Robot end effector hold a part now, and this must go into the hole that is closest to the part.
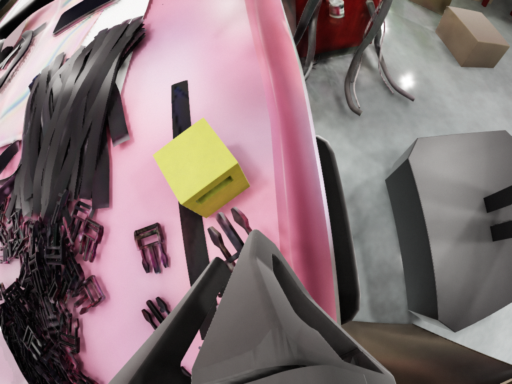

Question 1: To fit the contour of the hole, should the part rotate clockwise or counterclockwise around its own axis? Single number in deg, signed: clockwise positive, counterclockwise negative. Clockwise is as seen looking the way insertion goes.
20.5

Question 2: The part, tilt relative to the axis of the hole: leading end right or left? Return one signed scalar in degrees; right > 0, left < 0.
1.1

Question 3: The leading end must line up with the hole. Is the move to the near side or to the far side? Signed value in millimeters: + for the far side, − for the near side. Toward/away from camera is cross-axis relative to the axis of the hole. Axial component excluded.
20

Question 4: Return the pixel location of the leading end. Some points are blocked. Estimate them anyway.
(218, 213)

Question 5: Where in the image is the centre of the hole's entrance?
(214, 190)

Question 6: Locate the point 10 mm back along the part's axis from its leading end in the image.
(229, 231)

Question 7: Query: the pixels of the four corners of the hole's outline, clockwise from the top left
(195, 201), (230, 175), (233, 180), (200, 204)

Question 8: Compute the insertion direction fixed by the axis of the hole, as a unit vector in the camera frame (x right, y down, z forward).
[-0.58, -0.76, 0.30]

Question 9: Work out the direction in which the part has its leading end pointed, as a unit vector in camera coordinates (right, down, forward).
[-0.56, -0.79, 0.24]

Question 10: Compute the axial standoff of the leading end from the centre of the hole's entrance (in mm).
19

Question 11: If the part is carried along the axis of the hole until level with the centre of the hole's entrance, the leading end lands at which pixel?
(198, 183)

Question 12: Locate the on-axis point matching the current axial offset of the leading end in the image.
(233, 217)
